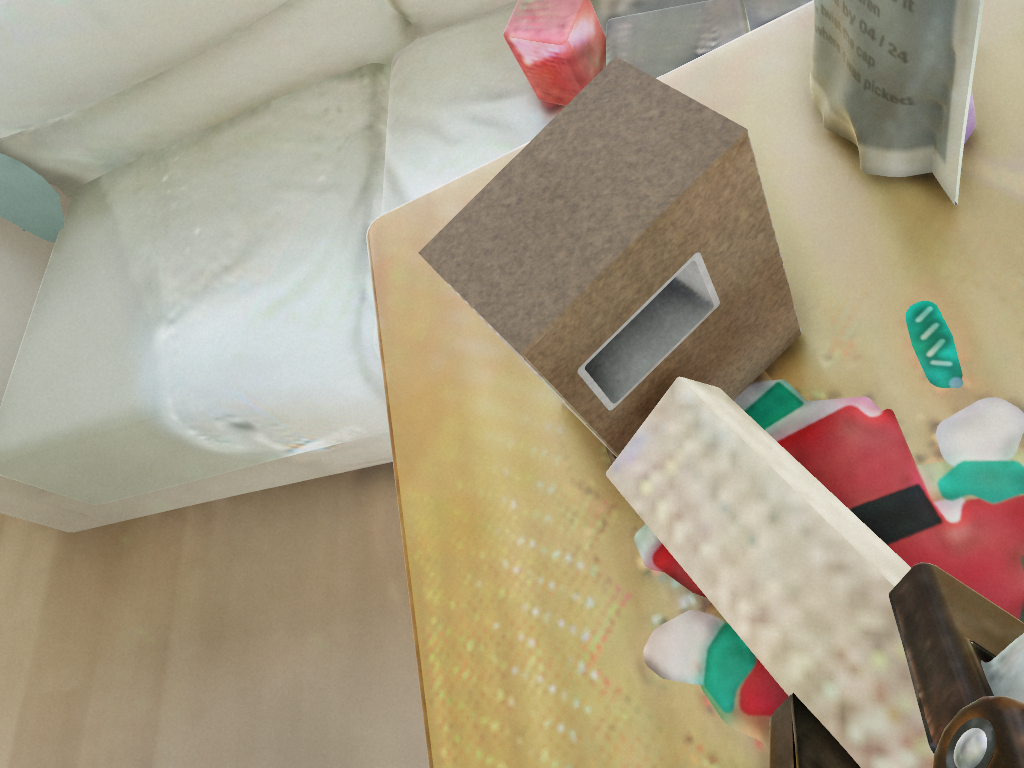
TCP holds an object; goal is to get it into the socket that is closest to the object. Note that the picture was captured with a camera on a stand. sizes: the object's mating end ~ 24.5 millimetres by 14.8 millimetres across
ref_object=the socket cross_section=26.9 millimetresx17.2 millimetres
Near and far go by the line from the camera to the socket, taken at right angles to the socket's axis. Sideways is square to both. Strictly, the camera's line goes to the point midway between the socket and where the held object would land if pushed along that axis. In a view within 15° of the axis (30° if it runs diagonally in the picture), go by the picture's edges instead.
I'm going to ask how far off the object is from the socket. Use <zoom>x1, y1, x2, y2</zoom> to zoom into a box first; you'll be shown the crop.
<zoom>394, 138, 1024, 768</zoom>
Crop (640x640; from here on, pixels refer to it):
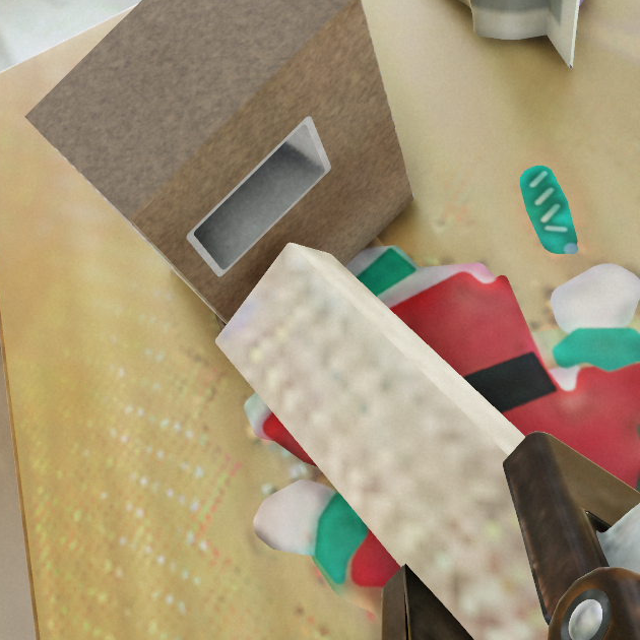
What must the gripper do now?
Tilt the object's back end 3° toward the top of the picture and 4° away from the viewer, pivoting on its leading end. Roll it 23° clockwise, as seen from its back end. Shift the object 12 mm toward the top of the picture and 15 mm toward the viewer. Then slide it straight in.
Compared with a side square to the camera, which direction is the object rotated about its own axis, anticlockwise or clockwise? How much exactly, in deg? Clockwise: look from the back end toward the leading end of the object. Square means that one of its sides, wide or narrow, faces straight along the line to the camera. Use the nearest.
anticlockwise, 20°
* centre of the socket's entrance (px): (262, 200)
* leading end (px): (271, 296)
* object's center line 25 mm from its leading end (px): (361, 390)
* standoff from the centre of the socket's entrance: 7 mm
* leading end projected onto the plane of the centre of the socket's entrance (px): (247, 274)
